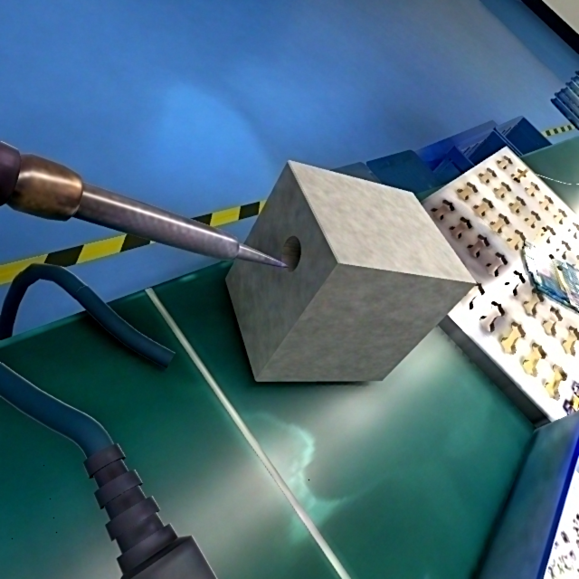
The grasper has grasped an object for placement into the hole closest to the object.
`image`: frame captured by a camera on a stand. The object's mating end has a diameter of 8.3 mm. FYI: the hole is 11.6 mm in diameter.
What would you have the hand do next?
Tilt the object's tail end 8° toward the bottom of the picture and 10° further from the camera, pivoting on its leading end. Move the object 4 mm toward the top of the picture and 3 mm further from the camera. Then push it straight in.
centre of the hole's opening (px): (291, 254)
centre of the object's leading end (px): (288, 266)
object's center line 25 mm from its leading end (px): (222, 245)
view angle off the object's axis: 50°
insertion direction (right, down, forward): [0.85, 0.09, 0.52]
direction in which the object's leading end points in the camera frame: [0.72, 0.20, 0.66]
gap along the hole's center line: 2 mm
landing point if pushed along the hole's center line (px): (293, 267)
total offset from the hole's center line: 5 mm
